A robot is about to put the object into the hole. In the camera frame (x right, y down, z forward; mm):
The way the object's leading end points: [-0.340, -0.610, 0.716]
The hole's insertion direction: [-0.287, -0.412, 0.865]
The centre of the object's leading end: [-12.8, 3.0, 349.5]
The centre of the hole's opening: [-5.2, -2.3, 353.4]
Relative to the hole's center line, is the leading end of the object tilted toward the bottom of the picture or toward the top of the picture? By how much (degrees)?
14 degrees up

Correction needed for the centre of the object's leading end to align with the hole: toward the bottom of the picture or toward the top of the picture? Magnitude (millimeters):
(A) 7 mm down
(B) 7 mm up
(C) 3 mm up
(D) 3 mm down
C

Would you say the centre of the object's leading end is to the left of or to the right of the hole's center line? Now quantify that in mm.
9 mm left

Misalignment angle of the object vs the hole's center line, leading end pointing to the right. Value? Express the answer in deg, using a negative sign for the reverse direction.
-4
